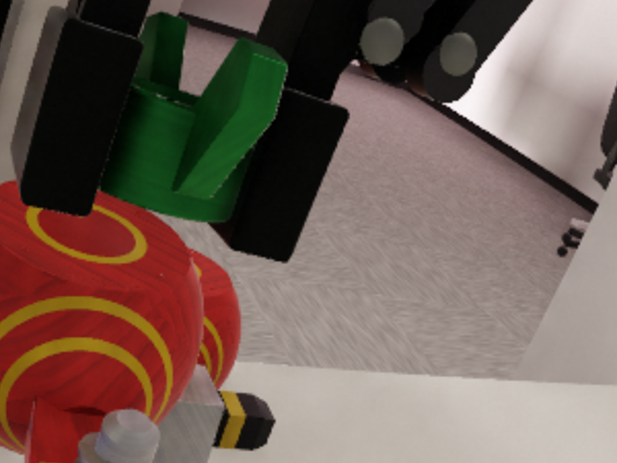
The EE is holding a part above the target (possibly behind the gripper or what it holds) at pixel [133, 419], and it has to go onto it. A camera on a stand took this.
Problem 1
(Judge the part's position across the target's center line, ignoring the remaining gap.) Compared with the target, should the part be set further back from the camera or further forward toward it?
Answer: Further forward
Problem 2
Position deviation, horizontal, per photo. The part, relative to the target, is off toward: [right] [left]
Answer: Left
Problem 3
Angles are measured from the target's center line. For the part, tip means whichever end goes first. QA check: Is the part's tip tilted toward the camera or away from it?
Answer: The tip is tilted 8° toward the camera.
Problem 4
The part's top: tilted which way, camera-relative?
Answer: Away from the camera.
